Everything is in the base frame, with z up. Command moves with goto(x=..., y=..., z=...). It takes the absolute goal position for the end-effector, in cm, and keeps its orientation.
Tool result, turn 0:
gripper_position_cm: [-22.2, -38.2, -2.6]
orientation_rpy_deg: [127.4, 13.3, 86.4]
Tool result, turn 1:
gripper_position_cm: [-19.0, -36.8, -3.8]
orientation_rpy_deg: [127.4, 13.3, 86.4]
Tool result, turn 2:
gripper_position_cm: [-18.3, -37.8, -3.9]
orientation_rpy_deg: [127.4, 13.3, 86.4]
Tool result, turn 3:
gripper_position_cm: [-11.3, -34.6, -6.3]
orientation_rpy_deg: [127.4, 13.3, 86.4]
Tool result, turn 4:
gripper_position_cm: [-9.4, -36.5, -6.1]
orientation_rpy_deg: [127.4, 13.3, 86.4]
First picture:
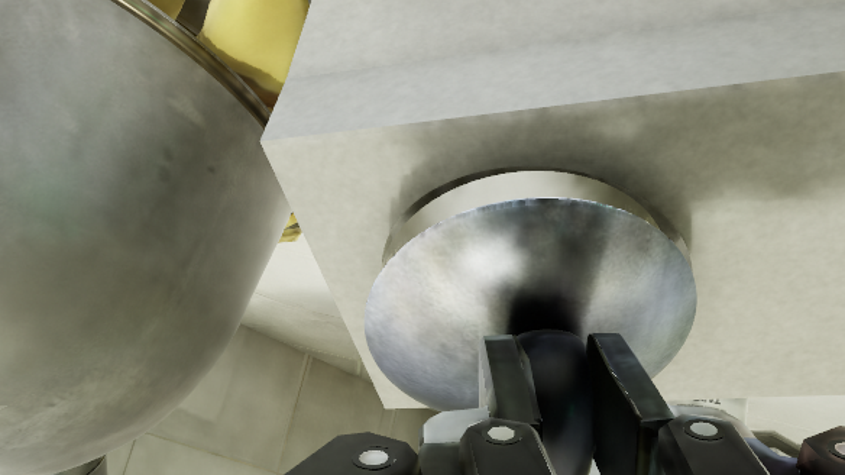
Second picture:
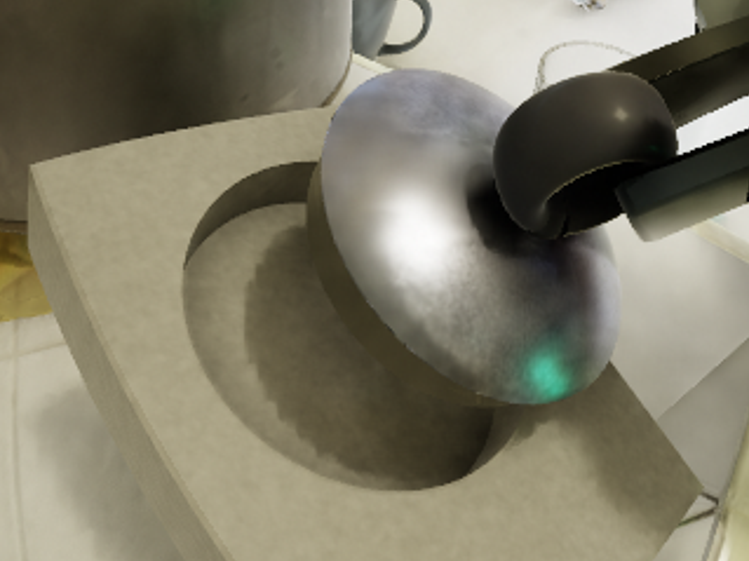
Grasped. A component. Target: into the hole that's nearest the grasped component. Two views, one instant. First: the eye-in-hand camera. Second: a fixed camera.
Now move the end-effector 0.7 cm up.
goto(x=-9.4, y=-36.5, z=-5.4)
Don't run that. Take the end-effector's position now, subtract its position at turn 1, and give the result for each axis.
[9.6, 0.3, -2.3]
